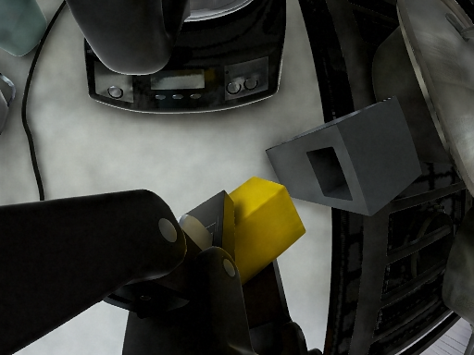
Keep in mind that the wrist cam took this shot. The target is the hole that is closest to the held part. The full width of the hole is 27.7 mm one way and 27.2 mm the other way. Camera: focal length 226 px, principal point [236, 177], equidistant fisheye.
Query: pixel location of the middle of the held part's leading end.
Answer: [279, 202]
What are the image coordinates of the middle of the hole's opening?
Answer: [328, 174]
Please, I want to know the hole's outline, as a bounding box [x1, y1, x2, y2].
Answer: [305, 146, 353, 201]
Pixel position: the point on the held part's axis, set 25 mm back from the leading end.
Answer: [237, 236]
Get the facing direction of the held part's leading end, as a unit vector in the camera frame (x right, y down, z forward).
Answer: [0.79, -0.57, 0.25]
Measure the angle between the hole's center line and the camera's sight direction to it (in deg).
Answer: 61°
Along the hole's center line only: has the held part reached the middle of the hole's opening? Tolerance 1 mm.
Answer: no
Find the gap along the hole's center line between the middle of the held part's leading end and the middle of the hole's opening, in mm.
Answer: 29.1 mm
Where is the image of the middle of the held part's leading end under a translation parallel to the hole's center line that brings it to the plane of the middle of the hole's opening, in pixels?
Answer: [328, 175]
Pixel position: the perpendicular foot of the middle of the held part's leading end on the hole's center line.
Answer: [279, 201]
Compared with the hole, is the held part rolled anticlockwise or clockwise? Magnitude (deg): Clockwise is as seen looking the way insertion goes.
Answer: clockwise, 14°
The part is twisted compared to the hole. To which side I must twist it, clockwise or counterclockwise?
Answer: Counterclockwise
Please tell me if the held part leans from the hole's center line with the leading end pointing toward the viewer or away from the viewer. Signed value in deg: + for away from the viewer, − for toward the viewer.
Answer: +5
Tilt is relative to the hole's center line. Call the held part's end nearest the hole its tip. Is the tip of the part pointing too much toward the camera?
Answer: No
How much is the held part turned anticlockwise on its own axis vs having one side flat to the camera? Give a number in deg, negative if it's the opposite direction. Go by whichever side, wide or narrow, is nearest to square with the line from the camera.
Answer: -32
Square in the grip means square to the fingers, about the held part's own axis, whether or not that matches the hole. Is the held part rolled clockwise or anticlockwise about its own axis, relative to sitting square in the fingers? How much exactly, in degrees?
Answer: clockwise, 1°
